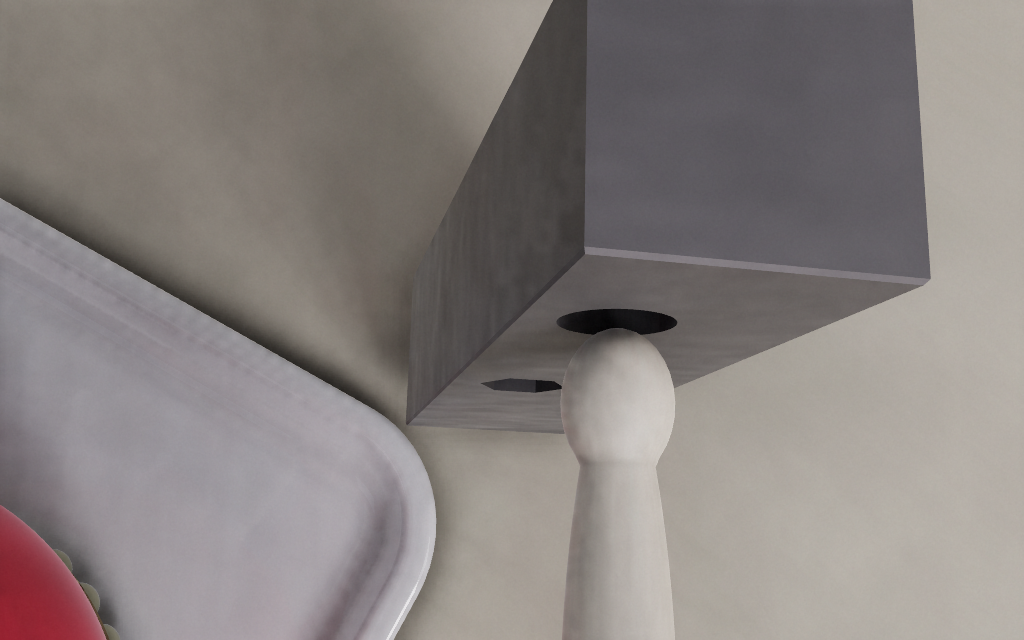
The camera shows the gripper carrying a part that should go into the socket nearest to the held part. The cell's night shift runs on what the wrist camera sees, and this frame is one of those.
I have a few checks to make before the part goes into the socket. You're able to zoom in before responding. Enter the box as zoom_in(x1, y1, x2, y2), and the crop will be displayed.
zoom_in(330, 170, 800, 640)
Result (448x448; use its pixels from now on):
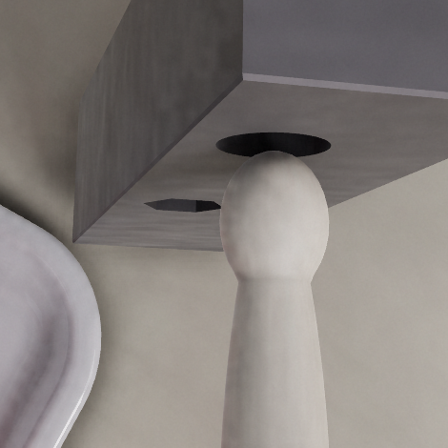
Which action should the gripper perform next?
Shift the part 3.0 mm toward the camera. Then push it straight in.
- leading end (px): [273, 151]
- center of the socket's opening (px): [273, 145]
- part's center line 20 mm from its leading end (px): [274, 299]
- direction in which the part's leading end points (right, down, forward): [0.02, -0.97, 0.23]
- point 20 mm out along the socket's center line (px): [272, 296]
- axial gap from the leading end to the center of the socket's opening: 0.1 mm
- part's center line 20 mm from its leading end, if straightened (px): [273, 299]
